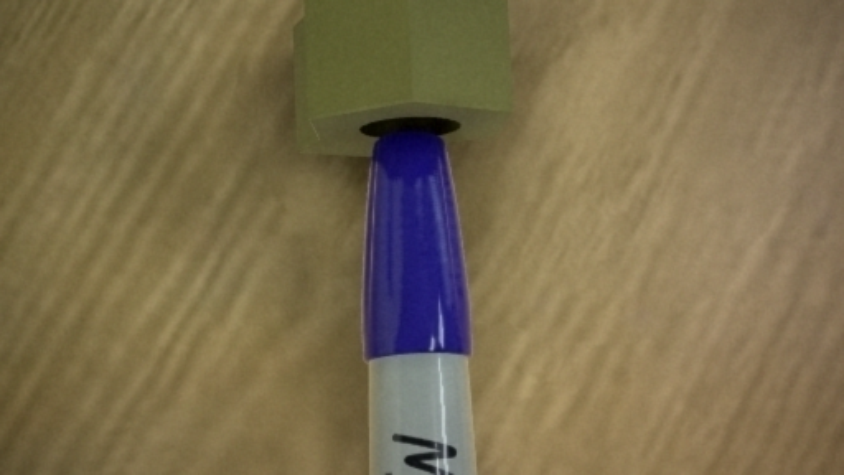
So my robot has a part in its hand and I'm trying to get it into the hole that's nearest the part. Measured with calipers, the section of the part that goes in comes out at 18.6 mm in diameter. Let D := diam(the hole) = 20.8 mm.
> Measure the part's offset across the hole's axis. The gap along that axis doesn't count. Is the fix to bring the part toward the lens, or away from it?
Toward the lens, 4 mm.
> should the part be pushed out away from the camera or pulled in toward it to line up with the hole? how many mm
pulled in toward the camera, 4 mm
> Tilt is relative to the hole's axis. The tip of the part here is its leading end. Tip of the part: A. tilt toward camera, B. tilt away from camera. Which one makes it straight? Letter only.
A
